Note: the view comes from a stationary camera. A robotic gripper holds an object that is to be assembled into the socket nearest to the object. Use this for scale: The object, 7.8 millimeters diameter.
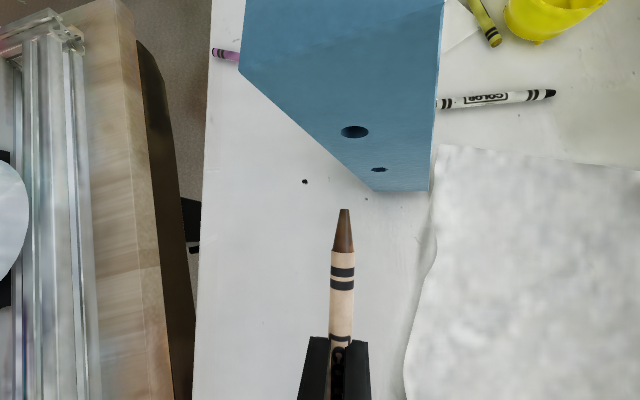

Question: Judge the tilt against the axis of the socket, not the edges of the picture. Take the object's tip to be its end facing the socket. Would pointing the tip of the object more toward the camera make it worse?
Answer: Yes

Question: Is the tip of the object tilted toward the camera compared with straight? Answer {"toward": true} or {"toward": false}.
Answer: {"toward": true}

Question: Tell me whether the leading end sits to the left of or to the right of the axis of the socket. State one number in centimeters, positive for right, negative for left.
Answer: -0.22

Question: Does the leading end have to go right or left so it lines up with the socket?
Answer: Right

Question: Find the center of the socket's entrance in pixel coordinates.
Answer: [354, 132]

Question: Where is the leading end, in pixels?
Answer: [344, 208]

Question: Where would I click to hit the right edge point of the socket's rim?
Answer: [368, 132]

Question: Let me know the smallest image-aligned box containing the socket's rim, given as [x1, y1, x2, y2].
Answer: [340, 126, 368, 138]

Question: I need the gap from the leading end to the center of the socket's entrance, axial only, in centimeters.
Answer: 2.61

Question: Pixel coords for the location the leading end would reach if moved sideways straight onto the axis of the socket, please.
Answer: [351, 208]

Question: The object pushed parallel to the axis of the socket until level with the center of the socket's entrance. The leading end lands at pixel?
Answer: [347, 133]

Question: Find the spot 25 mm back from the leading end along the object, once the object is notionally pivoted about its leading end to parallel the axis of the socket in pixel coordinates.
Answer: [341, 288]
